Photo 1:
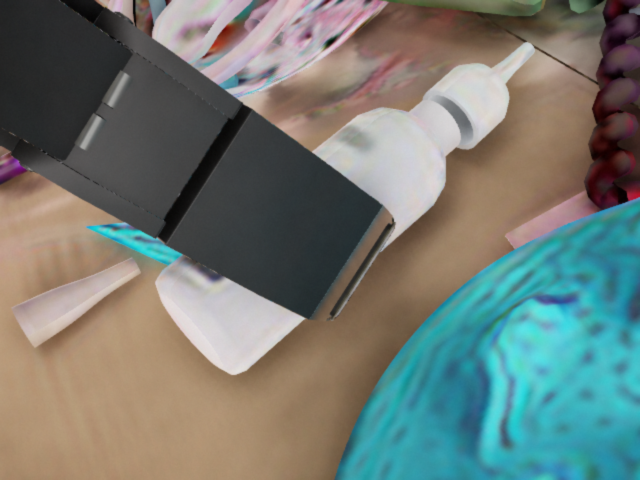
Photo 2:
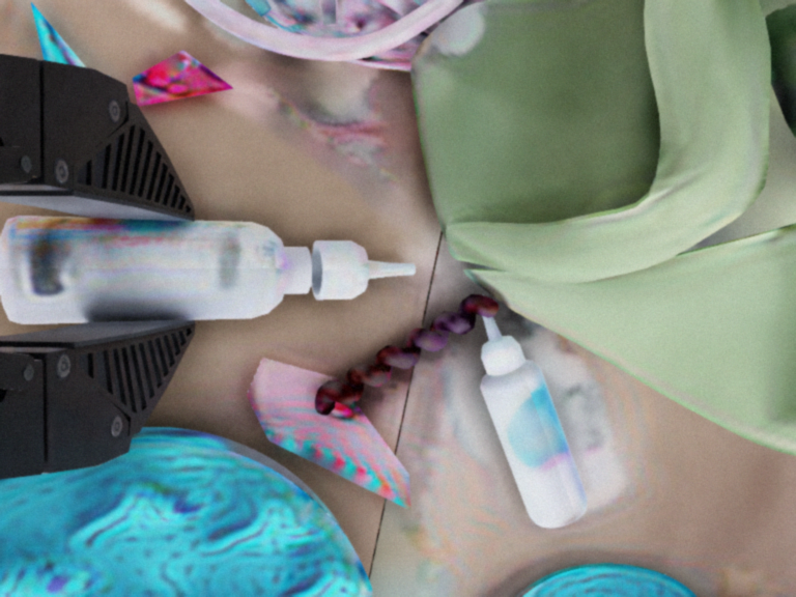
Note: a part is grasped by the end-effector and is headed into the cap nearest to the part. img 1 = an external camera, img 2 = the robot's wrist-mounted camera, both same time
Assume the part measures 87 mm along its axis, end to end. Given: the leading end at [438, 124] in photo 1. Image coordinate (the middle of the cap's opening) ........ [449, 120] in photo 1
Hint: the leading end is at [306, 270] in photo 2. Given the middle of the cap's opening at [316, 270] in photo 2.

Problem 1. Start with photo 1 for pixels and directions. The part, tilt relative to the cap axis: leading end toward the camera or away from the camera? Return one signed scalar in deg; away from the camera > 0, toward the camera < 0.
1

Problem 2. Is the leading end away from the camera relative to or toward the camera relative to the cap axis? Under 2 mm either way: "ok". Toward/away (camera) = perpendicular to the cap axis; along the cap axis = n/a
ok

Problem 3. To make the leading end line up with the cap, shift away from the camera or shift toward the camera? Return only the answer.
Away

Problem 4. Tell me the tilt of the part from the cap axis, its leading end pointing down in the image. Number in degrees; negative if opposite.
2

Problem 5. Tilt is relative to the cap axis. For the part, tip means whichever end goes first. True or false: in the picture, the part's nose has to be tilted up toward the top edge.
True
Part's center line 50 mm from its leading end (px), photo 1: [304, 236]
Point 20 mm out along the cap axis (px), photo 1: [400, 165]
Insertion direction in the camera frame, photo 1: [0.70, -0.64, 0.31]
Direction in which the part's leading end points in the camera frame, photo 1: [0.72, -0.61, 0.33]
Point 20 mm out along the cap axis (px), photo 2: [256, 271]
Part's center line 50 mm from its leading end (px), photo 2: [144, 270]
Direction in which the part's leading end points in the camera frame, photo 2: [0.93, -0.02, 0.37]
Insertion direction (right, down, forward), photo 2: [0.94, -0.03, 0.34]
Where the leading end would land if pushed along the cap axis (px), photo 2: [317, 270]
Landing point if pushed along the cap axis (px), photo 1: [448, 115]

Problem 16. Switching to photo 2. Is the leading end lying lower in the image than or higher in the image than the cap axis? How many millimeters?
0 mm
